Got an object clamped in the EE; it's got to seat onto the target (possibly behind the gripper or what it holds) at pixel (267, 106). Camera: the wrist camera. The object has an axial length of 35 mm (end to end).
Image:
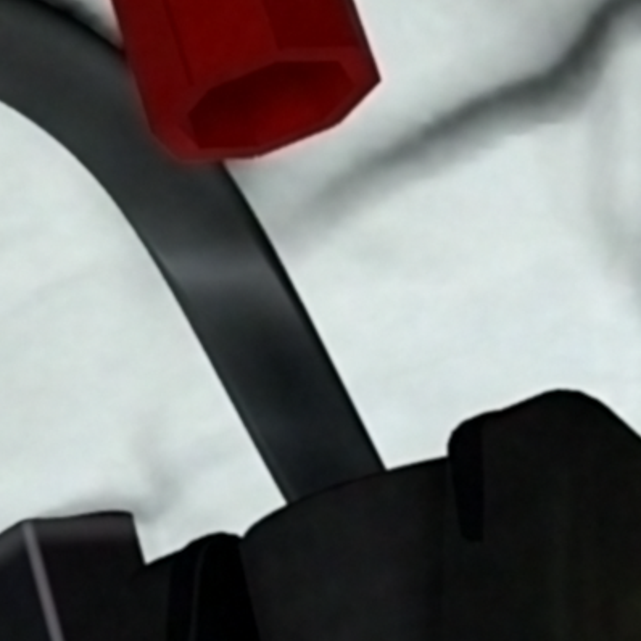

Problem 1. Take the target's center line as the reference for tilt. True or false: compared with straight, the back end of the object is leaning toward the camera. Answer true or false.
false
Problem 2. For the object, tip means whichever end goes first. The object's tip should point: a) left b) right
a
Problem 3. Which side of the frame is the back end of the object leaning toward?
Left
